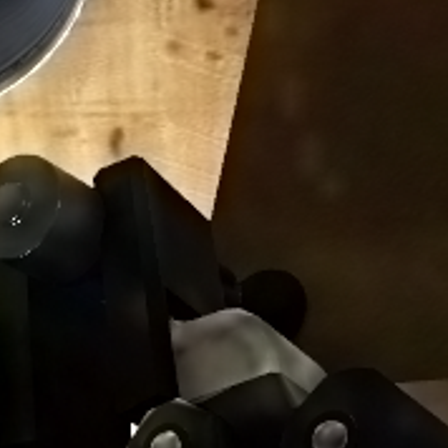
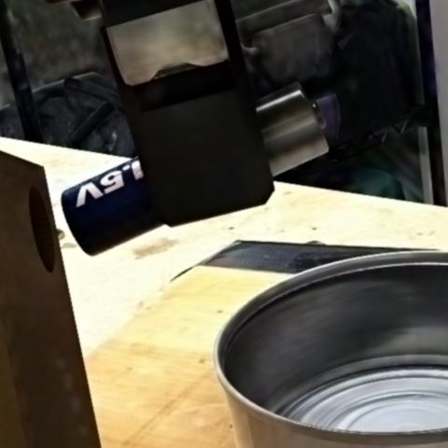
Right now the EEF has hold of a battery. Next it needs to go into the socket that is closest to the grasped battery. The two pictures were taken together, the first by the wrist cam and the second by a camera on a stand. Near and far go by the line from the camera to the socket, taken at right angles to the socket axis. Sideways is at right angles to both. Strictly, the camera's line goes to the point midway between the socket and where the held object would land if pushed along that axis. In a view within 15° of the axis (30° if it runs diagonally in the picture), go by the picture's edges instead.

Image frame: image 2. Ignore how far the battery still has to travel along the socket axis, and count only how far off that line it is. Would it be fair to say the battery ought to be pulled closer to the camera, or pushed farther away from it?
pulled
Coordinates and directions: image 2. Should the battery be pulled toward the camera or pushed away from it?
pulled
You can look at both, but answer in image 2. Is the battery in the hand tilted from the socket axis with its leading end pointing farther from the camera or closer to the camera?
farther
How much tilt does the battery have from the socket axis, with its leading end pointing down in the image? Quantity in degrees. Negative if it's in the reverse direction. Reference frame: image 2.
12
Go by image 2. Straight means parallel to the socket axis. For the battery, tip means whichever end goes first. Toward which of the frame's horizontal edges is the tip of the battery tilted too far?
Toward the bottom edge
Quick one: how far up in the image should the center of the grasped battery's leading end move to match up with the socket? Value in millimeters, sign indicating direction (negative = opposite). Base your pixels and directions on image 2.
1
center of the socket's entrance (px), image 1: (260, 315)
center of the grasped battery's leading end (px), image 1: (203, 304)
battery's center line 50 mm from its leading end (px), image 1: (7, 202)
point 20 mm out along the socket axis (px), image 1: (189, 257)
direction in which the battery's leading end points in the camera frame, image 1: [0.46, 0.44, 0.77]
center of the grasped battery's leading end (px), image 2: (77, 224)
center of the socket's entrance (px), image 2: (42, 229)
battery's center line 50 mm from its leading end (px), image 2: (319, 113)
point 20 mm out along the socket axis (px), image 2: (147, 207)
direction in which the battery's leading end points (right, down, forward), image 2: [-0.89, 0.40, 0.20]
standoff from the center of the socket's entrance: 5 mm
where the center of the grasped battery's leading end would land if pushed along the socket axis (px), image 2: (50, 230)
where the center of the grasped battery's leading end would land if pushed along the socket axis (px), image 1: (221, 318)
